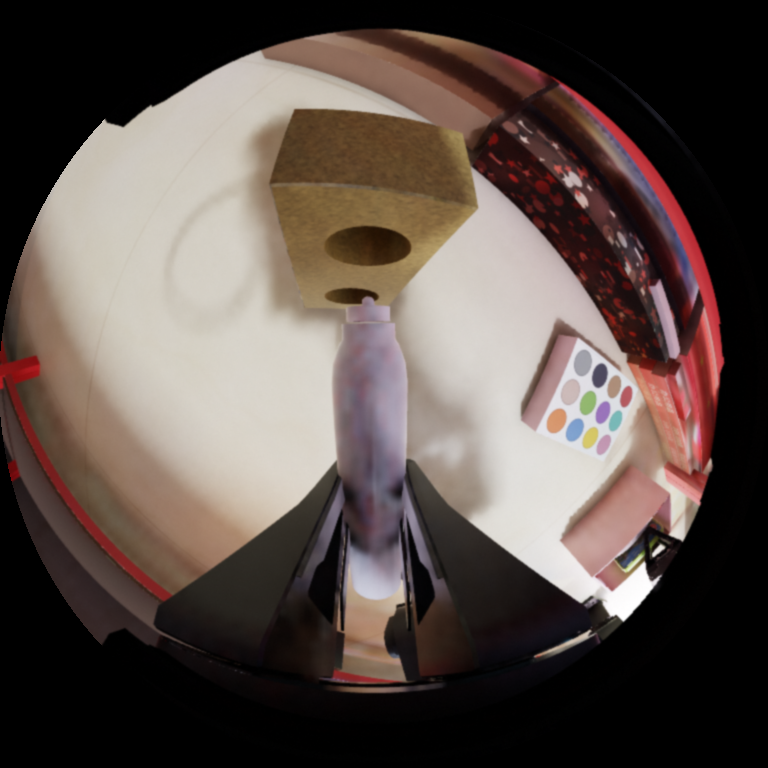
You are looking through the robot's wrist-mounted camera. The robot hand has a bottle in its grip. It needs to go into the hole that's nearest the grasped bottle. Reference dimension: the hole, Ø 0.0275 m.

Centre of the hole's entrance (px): [367, 248]
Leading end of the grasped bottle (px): [368, 296]
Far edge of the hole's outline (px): [367, 265]
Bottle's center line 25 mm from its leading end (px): [369, 380]
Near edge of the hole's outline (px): [368, 226]
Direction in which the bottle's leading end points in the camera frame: [-0.01, -0.98, -0.22]
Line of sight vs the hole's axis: 62.1 degrees
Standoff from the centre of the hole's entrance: 17 mm
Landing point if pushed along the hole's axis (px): [369, 246]
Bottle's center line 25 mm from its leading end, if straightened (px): [366, 382]
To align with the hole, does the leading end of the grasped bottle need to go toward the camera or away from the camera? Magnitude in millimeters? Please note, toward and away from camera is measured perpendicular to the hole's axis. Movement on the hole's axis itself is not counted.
2 mm away
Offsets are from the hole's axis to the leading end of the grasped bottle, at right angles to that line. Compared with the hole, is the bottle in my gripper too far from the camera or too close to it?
It's too close to the camera.
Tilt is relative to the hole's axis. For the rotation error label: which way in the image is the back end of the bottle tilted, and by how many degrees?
Right, 1.8°
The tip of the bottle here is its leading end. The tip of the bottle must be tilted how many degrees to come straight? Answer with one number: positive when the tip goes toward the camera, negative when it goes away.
-11.3°
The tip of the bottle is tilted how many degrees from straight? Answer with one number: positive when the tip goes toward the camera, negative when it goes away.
+11.3°
